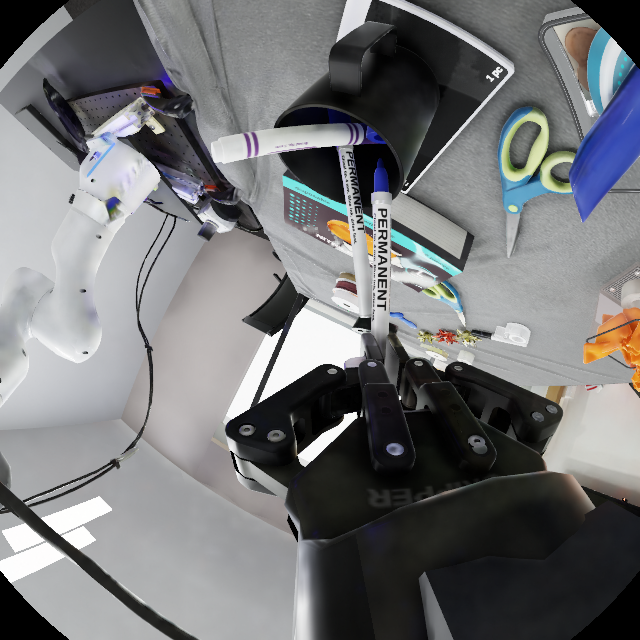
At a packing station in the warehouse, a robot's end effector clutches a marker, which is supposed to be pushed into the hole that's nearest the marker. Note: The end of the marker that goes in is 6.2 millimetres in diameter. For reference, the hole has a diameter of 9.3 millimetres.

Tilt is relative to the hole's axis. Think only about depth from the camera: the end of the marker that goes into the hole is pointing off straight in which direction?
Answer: Away from the camera

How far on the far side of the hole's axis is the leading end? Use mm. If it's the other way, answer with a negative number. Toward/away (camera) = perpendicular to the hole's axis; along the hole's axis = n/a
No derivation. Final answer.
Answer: -2.4

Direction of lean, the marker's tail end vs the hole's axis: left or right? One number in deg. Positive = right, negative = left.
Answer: 6
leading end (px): (380, 158)
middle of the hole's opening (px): (381, 138)
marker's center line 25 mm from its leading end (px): (381, 197)
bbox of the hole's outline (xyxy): [374, 135, 389, 141]
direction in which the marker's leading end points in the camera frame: [0.00, -0.98, -0.19]
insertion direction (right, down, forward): [0.09, -0.97, -0.24]

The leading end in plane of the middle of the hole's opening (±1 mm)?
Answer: no
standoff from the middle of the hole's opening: 15.1 mm
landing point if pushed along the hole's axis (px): (381, 136)
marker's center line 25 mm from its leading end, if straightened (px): (377, 197)
